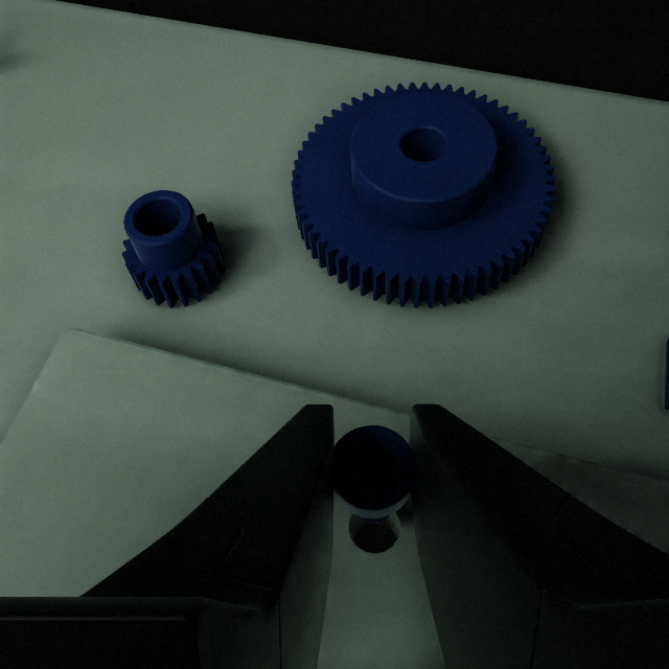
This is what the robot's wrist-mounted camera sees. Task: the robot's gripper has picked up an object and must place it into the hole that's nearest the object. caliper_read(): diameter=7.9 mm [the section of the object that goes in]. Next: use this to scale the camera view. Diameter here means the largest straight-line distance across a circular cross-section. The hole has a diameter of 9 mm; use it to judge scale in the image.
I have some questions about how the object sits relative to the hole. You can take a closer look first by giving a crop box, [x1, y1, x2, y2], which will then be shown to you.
[280, 390, 460, 570]
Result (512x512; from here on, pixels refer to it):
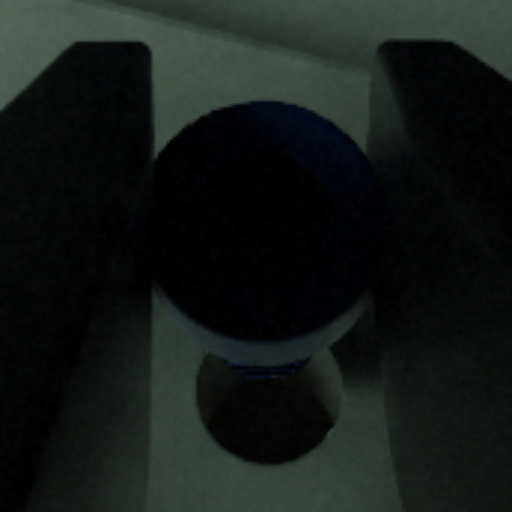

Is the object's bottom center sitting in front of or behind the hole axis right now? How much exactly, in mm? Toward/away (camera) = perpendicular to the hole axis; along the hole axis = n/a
3.7 mm behind

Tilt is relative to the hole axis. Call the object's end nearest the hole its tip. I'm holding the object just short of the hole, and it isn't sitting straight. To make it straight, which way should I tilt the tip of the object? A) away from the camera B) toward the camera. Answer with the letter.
B
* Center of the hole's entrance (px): (269, 390)
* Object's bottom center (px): (264, 313)
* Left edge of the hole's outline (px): (197, 391)
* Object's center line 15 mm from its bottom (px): (263, 267)
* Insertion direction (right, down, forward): [0.06, 0.49, 0.87]

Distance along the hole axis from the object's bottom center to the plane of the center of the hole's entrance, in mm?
Hard to tell when looking along the axis: roughly 0 to 12 mm. A look from the side would help.
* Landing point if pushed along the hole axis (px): (265, 331)
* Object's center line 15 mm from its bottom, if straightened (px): (261, 234)
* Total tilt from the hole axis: 7°
